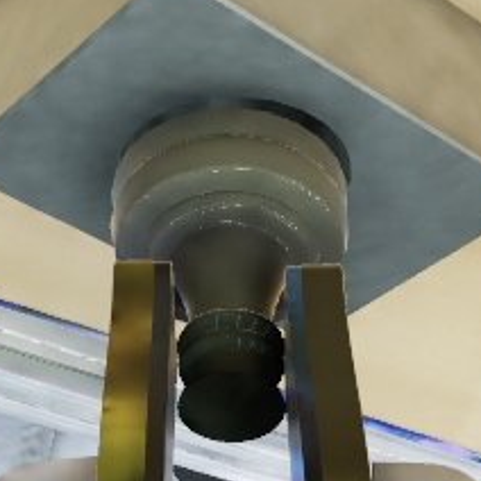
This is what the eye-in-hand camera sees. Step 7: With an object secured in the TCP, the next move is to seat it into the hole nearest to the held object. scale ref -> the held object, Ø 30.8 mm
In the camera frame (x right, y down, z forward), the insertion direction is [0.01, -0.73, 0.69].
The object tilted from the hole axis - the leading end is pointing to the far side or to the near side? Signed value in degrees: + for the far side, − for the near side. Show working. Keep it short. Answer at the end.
Leading end at (229, 198)
30 mm back along its center line: (231, 377)
If it were straight, that would be at (232, 400)
The difference has a component of 20.7 px to the near side
At about 4.49 px/mm, that's 20.7 / 4.49 = 4.6 mm
Its tail end leans asin(4.6 / 30) = 9° that way, so its leading end points to the far side
So: 9

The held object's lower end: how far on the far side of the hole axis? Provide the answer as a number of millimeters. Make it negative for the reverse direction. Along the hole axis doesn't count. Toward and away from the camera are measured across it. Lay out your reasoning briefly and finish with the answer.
Leading end at (229, 198), hole at (233, 176)
Gap along the axis ≈ 7.4 mm
Pushed straight in, it lands at (228, 154)
Its miss has a component of 21.6 px to the near side
Scale that way ≈ 4.65 px/mm
Offset = 21.6 / 4.65 = 4.6 mm
So: -4.6

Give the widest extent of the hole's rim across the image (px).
236

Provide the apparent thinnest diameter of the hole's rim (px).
149

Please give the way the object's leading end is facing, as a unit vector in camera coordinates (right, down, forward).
[0.01, -0.61, 0.79]

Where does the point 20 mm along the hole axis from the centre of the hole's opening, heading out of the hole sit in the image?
(235, 297)

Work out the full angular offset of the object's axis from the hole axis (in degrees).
9
